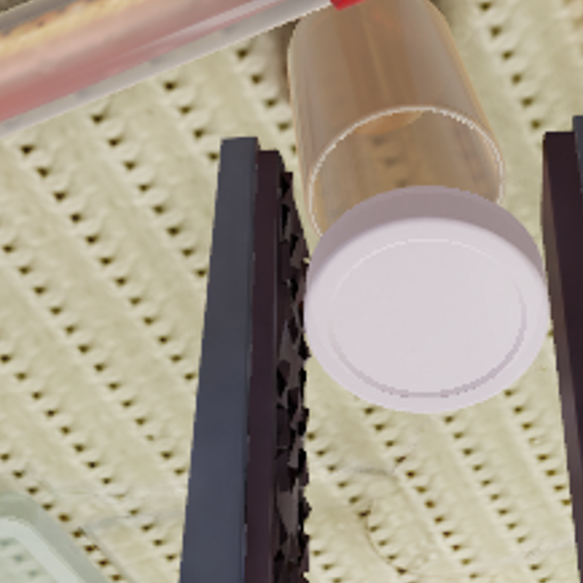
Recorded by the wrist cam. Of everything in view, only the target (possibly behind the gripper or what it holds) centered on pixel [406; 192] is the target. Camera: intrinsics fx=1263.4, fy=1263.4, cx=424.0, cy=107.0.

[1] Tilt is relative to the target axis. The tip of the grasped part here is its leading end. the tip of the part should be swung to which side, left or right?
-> left
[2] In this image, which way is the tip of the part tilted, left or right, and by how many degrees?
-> Right, 9 degrees
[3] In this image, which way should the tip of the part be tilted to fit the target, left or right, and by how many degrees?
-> Left, 9 degrees
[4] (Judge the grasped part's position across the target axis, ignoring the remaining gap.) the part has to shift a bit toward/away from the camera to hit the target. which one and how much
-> toward, 4 mm
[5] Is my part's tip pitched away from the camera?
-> Yes.
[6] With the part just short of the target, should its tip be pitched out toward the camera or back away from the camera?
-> Out toward the camera
